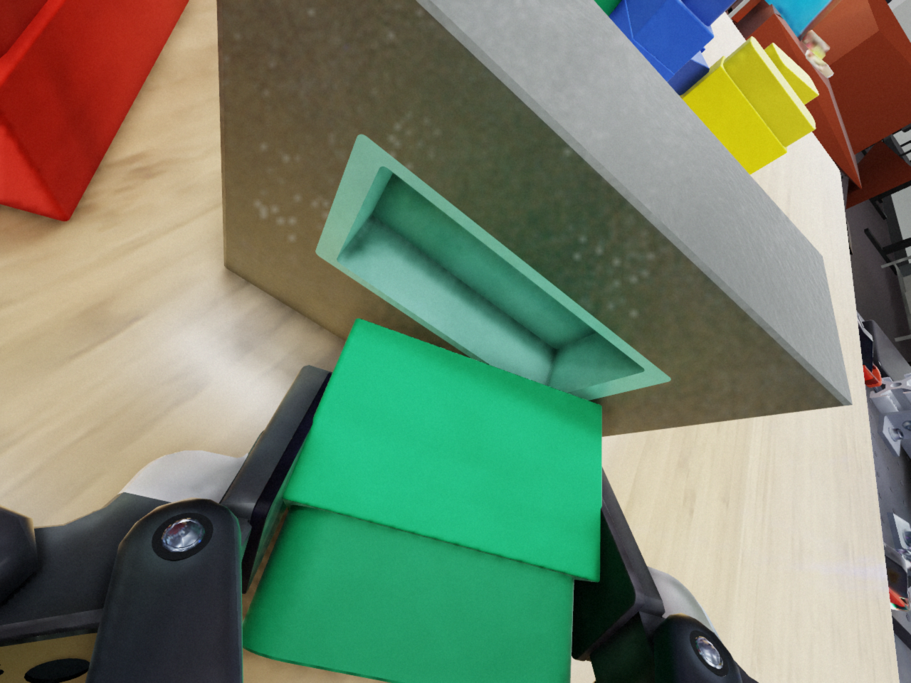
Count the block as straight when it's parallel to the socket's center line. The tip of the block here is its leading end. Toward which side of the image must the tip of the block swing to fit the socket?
Right

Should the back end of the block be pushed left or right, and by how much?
Left, 9.0°

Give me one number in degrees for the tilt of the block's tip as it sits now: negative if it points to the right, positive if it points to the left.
+9.0°

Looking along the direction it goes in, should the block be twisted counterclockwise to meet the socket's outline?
No.

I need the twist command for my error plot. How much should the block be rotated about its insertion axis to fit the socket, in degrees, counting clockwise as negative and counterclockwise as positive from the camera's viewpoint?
-12.2°

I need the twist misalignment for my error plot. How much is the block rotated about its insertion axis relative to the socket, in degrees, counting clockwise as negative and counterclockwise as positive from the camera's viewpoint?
12.2°

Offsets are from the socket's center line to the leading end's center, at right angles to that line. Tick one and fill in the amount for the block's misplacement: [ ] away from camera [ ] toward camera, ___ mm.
Away from camera, 25.8 mm
